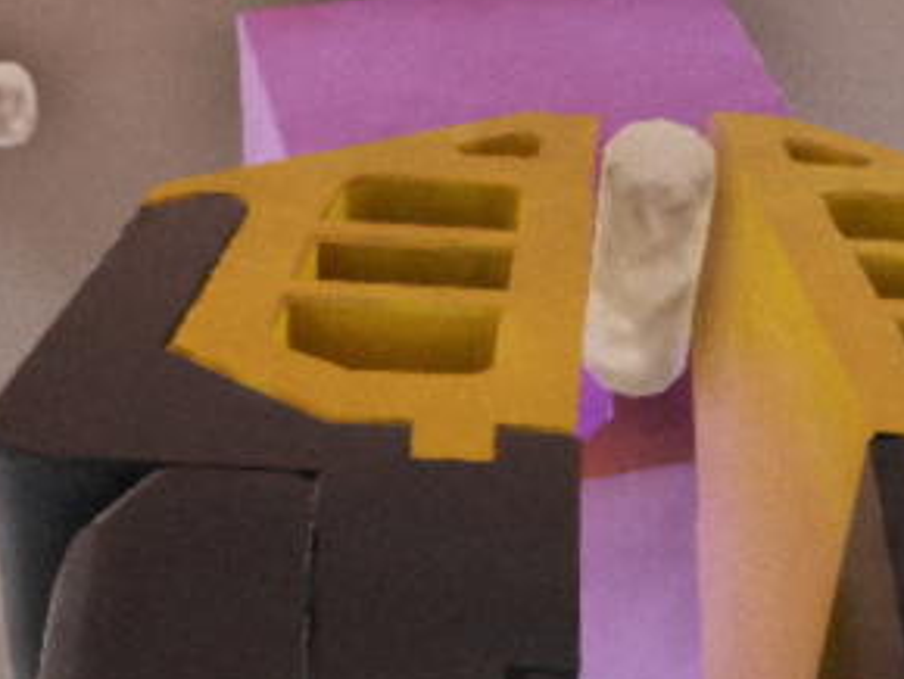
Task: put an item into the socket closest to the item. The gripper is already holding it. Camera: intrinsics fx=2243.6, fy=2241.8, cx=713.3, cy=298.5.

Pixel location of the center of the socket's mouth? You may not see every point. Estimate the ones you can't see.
(533, 393)
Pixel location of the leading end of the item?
(632, 363)
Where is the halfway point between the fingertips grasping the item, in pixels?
(650, 197)
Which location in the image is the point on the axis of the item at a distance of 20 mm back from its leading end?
(657, 181)
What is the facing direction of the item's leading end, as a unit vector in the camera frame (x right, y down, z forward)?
[-0.11, 0.65, 0.75]
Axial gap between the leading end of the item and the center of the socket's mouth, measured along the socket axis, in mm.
4.4 mm
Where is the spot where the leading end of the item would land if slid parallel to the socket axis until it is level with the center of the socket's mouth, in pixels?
(628, 405)
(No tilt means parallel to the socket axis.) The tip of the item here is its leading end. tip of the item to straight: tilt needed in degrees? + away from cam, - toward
-7.9°
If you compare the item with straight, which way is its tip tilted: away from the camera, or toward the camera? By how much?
Away from the camera, 7.9 degrees
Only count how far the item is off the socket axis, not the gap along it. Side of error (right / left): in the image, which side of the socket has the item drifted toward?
Right
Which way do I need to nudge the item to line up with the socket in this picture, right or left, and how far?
Left, 7.3 mm
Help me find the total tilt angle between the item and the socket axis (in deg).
7.9°
